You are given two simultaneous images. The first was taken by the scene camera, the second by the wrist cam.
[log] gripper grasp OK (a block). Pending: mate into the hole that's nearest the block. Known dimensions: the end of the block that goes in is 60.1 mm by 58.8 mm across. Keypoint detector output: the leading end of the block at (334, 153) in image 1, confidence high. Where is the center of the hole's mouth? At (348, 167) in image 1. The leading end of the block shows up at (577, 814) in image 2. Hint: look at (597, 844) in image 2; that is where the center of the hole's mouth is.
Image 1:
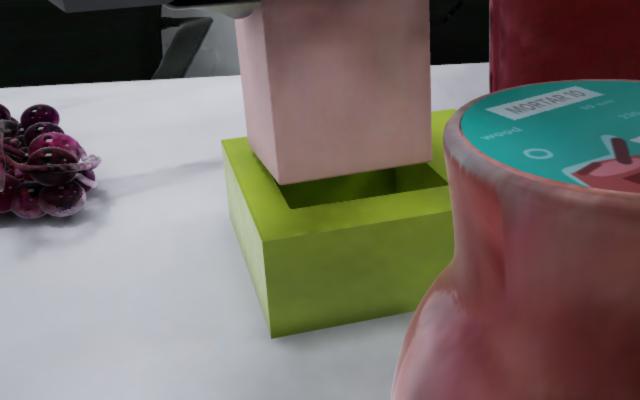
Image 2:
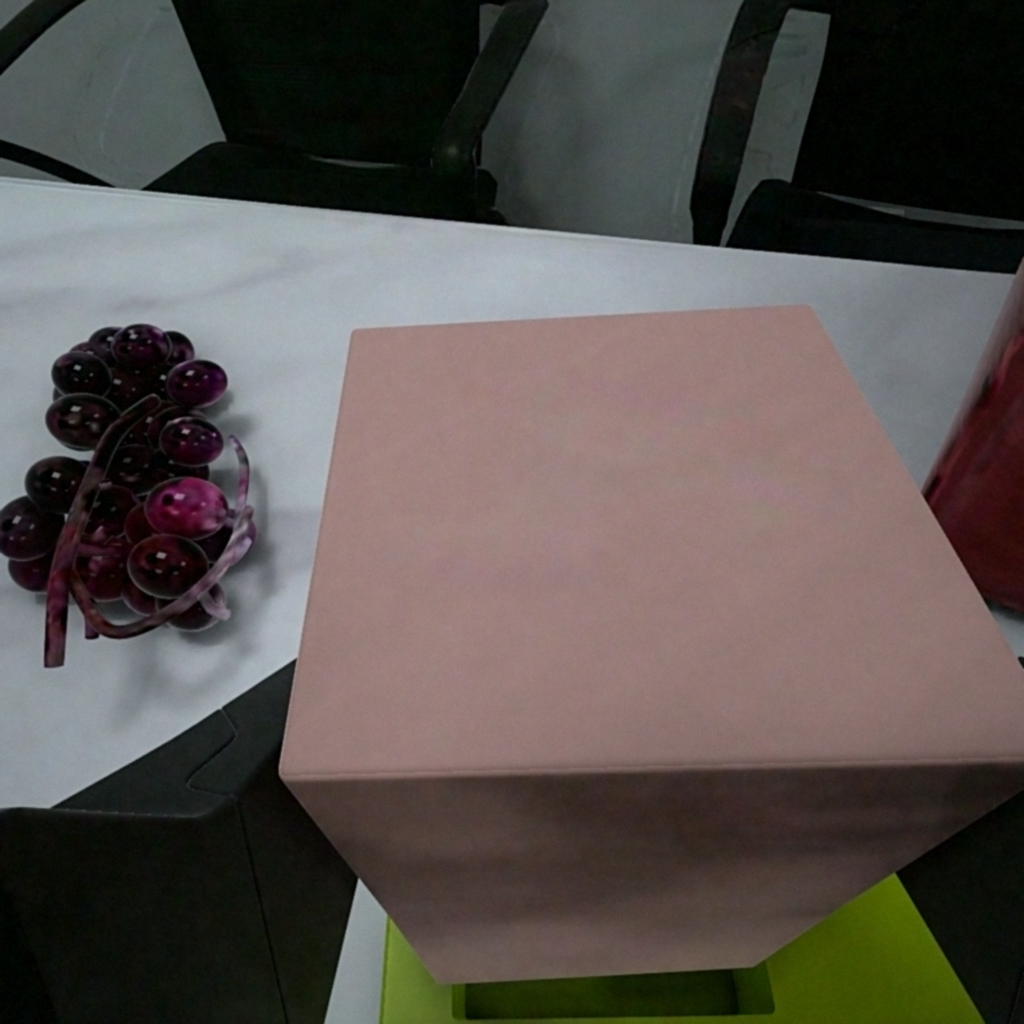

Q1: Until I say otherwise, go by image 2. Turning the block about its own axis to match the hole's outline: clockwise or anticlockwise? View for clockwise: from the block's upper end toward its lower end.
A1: clockwise
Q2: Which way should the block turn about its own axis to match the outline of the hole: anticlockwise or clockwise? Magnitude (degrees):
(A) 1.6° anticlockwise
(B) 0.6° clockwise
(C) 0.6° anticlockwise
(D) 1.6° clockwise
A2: D
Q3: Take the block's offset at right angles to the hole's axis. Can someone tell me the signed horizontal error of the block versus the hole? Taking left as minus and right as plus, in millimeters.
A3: -4 mm
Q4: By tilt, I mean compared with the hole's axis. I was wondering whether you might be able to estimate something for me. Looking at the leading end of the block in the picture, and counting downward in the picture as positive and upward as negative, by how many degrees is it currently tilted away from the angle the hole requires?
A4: +4.6°
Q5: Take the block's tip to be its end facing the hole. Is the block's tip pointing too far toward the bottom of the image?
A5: Yes
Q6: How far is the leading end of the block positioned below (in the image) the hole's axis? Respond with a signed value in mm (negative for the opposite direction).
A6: -5
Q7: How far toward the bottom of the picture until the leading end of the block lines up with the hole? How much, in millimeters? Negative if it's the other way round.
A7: 5
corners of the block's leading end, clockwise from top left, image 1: (248, 145), (379, 126), (433, 162), (278, 186)
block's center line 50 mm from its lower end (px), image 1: (326, 27)
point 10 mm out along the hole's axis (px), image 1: (347, 144)
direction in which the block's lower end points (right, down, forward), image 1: [0.07, 0.93, 0.35]
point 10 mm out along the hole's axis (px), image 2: (600, 834)
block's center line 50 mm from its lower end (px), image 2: (589, 711)
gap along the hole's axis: 5 mm
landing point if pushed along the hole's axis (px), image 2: (576, 819)
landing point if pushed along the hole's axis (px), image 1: (335, 164)
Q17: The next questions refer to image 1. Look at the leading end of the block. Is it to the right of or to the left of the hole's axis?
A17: left
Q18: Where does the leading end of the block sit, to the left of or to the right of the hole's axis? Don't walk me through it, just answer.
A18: left
